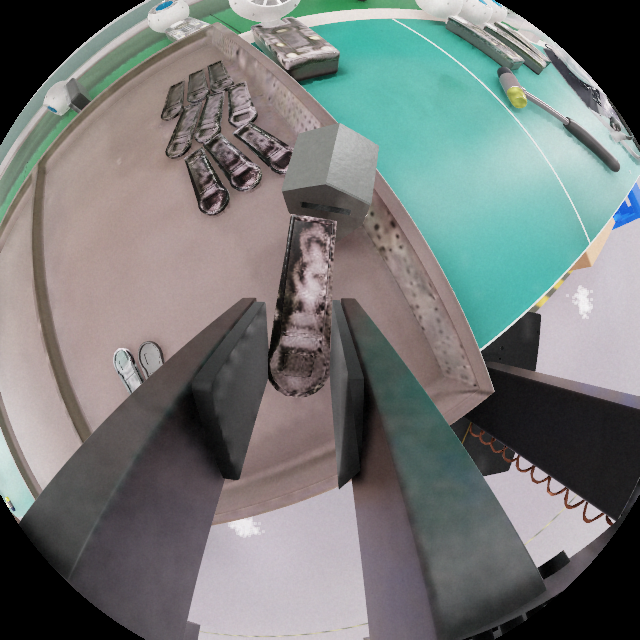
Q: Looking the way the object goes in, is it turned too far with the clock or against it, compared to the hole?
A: With it
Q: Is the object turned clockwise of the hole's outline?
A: Yes.
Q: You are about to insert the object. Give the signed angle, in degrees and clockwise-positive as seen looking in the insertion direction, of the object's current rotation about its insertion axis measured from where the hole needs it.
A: +12°
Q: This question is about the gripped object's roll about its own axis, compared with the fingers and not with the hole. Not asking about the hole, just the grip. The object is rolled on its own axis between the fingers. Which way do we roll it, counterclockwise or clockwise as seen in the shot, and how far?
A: Counterclockwise, 10°
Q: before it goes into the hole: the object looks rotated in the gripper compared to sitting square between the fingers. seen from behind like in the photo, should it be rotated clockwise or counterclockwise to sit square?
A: counterclockwise
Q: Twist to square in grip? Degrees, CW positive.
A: -10°
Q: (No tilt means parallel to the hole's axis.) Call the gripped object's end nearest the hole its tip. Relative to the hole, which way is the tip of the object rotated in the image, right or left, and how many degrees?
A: Left, 5 degrees
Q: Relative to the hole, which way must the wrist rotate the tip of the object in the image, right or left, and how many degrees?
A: Right, 5 degrees
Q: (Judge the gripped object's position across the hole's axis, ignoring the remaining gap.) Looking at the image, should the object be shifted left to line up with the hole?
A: No
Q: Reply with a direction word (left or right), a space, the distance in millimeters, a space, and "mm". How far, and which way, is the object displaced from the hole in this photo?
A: left 3.0 mm
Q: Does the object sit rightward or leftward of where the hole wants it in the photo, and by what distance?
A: Leftward, 3.0 mm
